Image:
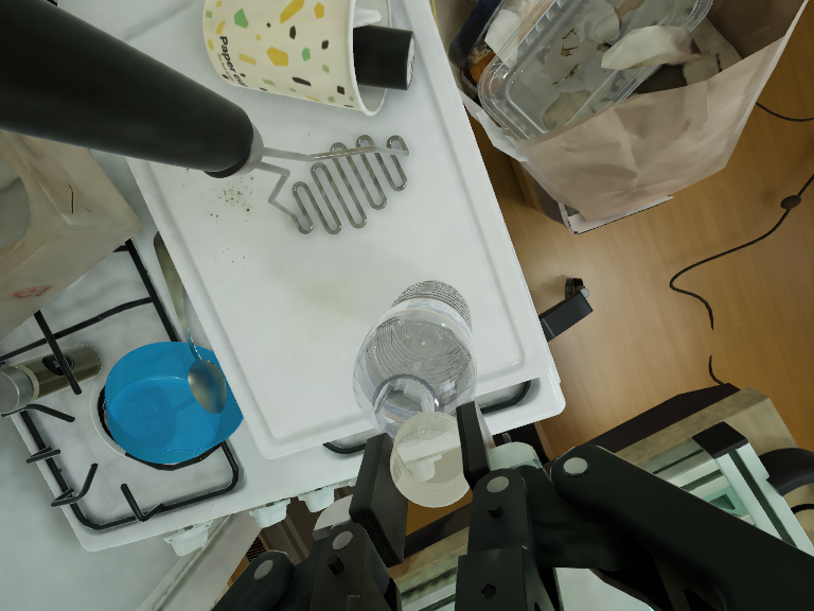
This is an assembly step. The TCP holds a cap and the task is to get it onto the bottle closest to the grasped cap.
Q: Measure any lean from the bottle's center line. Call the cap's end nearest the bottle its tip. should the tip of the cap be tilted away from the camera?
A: no
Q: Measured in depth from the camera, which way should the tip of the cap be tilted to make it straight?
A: Toward the camera
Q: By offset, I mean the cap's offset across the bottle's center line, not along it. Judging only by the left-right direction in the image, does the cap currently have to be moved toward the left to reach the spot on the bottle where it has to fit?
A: Yes
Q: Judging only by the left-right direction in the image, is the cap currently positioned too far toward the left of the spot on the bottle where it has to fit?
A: No
